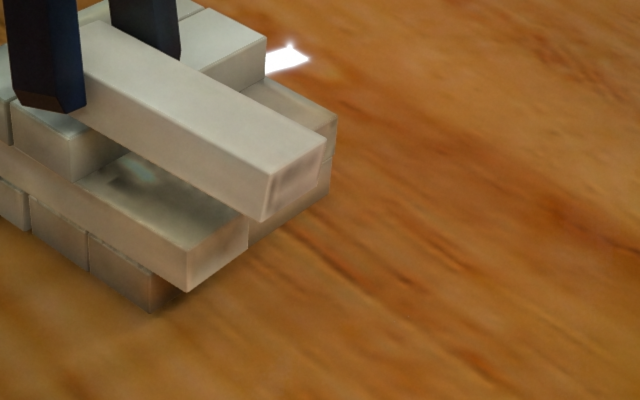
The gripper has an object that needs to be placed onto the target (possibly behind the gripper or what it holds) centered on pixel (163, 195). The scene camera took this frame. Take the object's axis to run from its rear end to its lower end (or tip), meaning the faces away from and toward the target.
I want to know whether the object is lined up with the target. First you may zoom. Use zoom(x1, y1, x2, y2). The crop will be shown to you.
zoom(0, 0, 390, 390)
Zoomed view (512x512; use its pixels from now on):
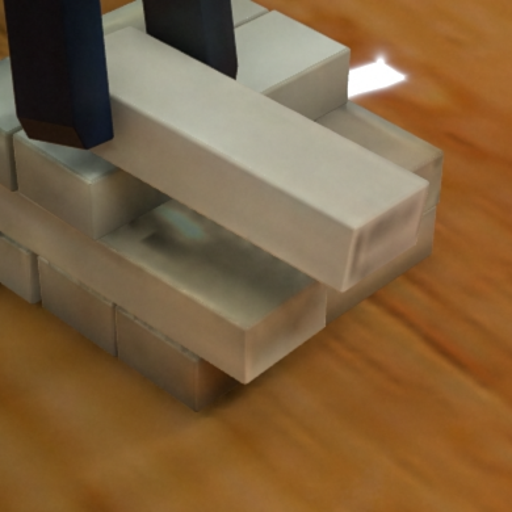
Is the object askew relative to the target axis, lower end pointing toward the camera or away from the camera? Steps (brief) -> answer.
If it were straight, the object would be seen about 55° from end-on
It's seen about 58° from end-on
Its rear end leans 58 - 55 = 3° away from the camera, so its lower end points toward the camera
=> Toward
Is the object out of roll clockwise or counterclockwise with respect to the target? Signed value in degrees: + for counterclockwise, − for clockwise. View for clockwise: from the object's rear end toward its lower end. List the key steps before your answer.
Across its lower end, its midline runs from (83, 105) to (380, 270)
Matched to the target, that would run from (90, 102) to (373, 274)
So it's rolled about 3° counterclockwise
=> +3
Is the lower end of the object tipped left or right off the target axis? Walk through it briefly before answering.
Lower end at (224, 183)
10 mm back along its center line: (230, 139)
If it were straight, that would be at (224, 140)
The difference has a component of 6.6 px right
At about 5.33 px/mm, that's 6.6 / 5.33 = 1.2 mm
Its rear end leans asin(1.2 / 10) = 7° that way, so its lower end points left
=> Left
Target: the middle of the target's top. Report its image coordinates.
(214, 256)
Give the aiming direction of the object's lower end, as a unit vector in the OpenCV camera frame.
[-0.18, 0.81, 0.55]
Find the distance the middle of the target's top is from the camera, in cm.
31.9 cm
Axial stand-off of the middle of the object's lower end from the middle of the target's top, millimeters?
17.3 mm
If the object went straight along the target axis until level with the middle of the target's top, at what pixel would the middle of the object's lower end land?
(225, 254)
